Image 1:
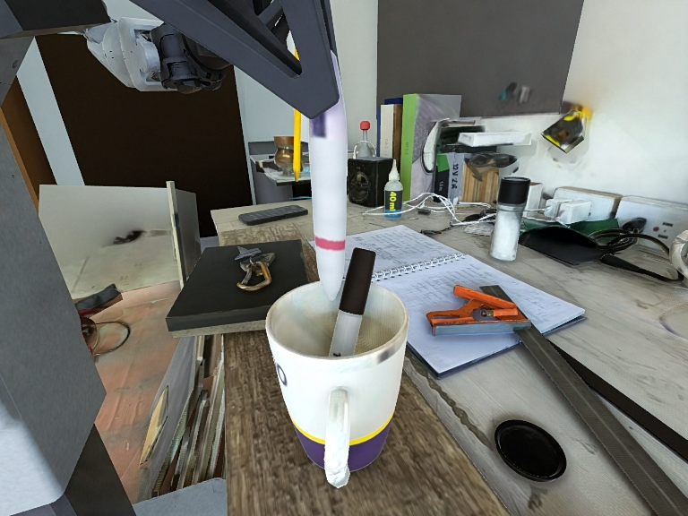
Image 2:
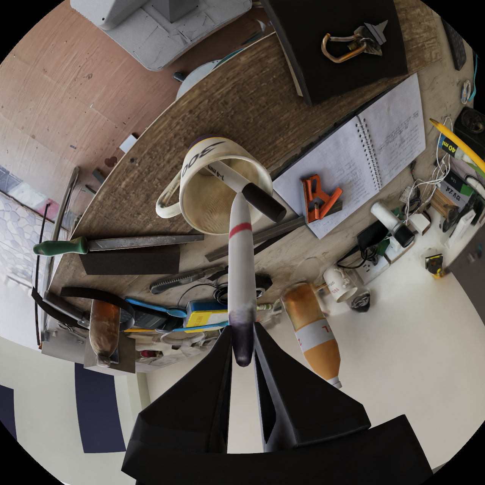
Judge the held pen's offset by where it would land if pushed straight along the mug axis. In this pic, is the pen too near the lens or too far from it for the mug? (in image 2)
Too near
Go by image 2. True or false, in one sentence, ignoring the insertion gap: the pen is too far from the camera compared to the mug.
False, it is not too far from the camera.
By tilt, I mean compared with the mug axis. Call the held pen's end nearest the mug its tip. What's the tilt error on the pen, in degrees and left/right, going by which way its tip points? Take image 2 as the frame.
16.6° right
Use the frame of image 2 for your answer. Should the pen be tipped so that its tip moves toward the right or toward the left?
Its tip should move toward the left.
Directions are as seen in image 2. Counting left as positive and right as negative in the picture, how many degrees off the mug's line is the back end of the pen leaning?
16.6°
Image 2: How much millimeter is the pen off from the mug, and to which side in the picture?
12.4 mm to the right
